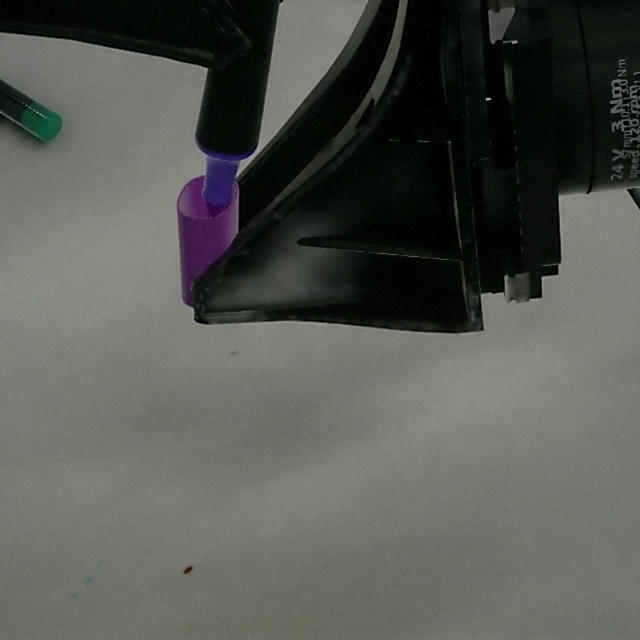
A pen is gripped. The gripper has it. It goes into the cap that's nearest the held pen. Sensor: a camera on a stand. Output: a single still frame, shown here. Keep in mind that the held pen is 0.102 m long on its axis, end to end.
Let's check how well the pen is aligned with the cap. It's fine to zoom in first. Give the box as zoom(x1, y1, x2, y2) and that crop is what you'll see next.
zoom(110, 150, 320, 360)
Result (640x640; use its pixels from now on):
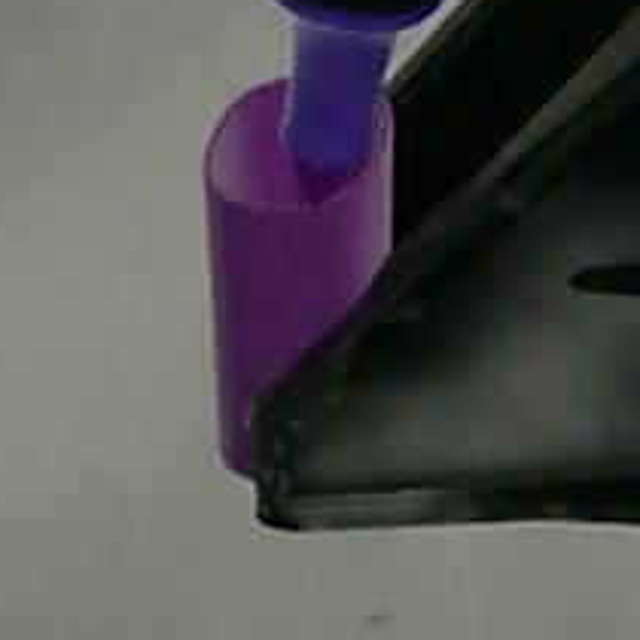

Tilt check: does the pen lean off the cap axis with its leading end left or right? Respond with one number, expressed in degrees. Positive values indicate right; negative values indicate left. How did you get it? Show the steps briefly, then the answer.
Leading end at (314, 207)
20 mm back along its center line: (347, 14)
If it were straight, that would be at (309, 6)
The difference has a component of 38.4 px right
At about 11.42 px/mm, that's 38.4 / 11.42 = 3.4 mm
Its rear end leans asin(3.4 / 20) = 10° that way, so its leading end points left
Answer: -10

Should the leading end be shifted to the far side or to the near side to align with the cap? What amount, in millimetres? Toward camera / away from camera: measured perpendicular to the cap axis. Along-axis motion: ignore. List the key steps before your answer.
Leading end at (314, 207), cap at (297, 140)
Gap along the axis ≈ 2.3 mm
Pushed straight in, it lands at (315, 230)
Its miss has a component of 90.1 px to the near side
Scale that way ≈ 5.2 px/mm
Offset = 90.1 / 5.2 = 17.3 mm
Answer: Far side, 17.3 mm
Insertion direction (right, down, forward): [-0.01, 0.85, 0.52]
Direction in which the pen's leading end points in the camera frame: [-0.18, 0.82, 0.55]
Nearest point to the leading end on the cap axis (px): (297, 118)
